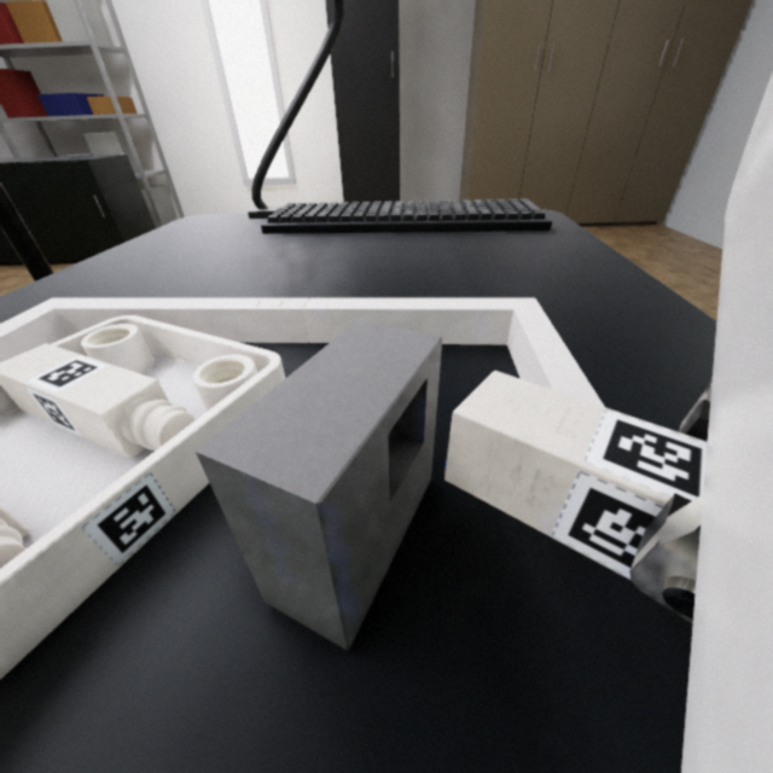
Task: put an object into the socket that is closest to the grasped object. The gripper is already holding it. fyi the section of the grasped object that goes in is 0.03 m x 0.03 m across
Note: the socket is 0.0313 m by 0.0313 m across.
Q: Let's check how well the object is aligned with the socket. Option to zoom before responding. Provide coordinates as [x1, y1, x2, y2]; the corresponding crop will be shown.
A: [300, 210, 750, 660]
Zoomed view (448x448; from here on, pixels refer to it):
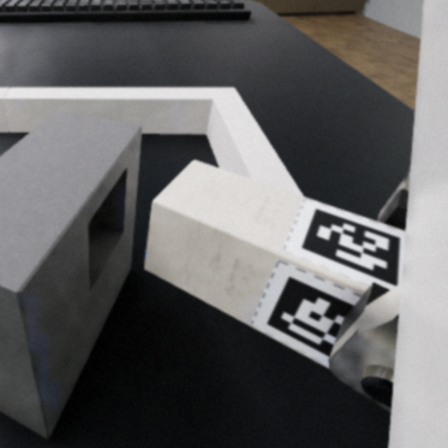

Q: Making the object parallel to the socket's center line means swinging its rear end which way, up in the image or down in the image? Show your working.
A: Leading end at (168, 213)
50 mm back along its center line: (332, 284)
If it were straight, that would be at (333, 260)
The difference has a component of 24.2 px down in the image
At about 3.5 px/mm, that's 24.2 / 3.5 = 6.9 mm
Its rear end leans asin(6.9 / 50) = 8° that way, so its leading end points up in the image
So: Up

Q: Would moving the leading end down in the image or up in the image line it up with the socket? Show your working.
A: Leading end at (168, 213), socket at (108, 228)
Gap along the axis ≈ 16.5 mm
Pushed straight in, it lands at (123, 200)
Its miss has a component of 31.0 px up in the image
Scale that way ≈ 2.86 px/mm
Offset = 31.0 / 2.86 = 10.8 mm
So: Down

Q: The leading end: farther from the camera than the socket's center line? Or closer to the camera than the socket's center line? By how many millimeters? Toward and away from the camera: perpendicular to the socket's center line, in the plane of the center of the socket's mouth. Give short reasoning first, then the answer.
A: Leading end at (168, 213), socket at (108, 228)
Gap along the axis ≈ 16.5 mm
Pushed straight in, it lands at (123, 200)
Its miss has a component of 6.5 px farther from the camera
Scale that way ≈ 0.75 px/mm
Offset = 6.5 / 0.75 = 8.7 mm
So: 8.7 mm farther

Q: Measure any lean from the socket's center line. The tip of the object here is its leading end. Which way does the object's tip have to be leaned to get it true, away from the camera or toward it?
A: Toward

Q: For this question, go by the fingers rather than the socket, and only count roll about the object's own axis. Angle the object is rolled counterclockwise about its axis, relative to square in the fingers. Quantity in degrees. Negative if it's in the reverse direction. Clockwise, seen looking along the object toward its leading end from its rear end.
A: -3
